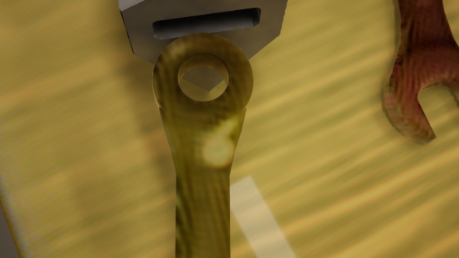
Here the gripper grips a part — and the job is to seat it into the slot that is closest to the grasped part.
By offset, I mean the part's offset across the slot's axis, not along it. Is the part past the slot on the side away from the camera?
Yes
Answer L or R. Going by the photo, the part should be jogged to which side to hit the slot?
R
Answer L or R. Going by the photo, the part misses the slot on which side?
L
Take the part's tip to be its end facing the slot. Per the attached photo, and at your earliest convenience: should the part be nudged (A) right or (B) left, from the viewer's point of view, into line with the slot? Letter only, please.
A
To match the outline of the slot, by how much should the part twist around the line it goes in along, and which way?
Anticlockwise, 2.6°.
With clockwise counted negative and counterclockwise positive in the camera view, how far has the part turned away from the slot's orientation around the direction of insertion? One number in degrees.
-2.6°
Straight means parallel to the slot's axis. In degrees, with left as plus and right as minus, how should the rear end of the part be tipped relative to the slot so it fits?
-8.1°
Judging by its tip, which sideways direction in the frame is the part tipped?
Right
